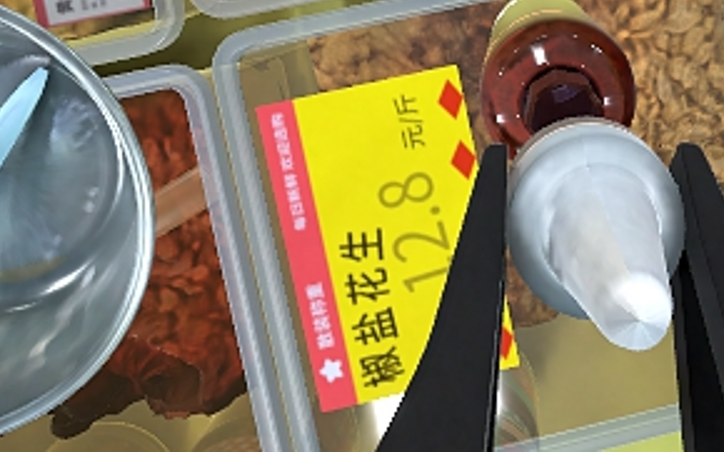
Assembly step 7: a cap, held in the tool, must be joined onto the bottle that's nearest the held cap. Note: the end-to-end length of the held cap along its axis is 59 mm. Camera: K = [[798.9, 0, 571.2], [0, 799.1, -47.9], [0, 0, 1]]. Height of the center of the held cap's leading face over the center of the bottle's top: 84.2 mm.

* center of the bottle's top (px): [565, 119]
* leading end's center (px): [584, 198]
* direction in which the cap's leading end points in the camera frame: [-0.08, 0.10, 0.99]
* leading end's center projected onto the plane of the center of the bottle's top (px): [558, 99]
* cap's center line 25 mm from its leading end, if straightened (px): [599, 255]

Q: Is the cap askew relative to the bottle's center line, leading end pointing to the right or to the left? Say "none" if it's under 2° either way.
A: none

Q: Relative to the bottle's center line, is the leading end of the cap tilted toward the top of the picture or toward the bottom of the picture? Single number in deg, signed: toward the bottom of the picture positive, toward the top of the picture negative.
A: 7

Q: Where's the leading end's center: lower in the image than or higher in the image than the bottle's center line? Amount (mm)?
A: higher, 5.6 mm

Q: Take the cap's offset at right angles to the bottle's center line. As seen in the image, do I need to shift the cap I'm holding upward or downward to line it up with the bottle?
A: downward
